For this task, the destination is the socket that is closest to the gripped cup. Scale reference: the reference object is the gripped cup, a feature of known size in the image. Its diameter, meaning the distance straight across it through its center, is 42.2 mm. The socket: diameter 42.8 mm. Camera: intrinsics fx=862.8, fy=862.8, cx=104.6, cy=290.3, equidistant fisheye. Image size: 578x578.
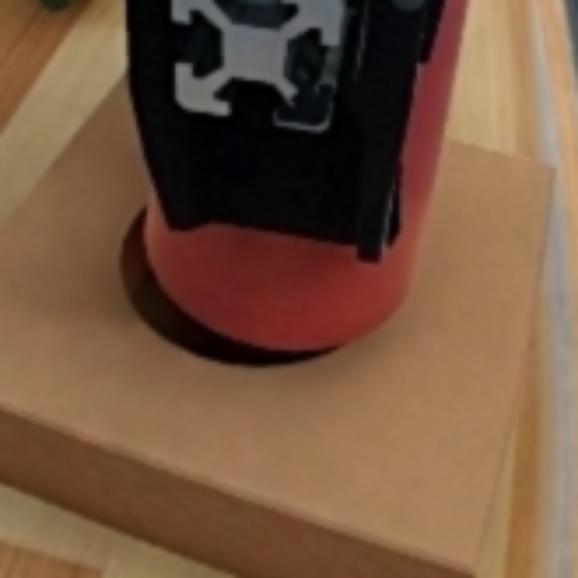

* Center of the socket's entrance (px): x=256, y=255
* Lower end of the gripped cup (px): x=281, y=239
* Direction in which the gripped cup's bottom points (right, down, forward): [0.02, 0.63, 0.78]
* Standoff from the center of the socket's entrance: 3 mm
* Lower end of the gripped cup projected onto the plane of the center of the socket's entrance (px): x=281, y=252
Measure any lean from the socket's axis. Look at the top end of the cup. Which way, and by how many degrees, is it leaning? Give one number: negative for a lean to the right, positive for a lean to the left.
-6°
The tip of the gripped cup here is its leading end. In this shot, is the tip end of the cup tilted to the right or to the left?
It's tilted to the left.
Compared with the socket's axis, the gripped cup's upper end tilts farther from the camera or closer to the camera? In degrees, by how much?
2° closer
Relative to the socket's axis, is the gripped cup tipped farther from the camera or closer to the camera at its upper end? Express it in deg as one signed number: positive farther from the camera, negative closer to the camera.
-2
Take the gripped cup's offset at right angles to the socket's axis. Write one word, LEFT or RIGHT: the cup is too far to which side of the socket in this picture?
RIGHT
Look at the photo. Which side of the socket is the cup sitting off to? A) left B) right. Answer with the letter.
B
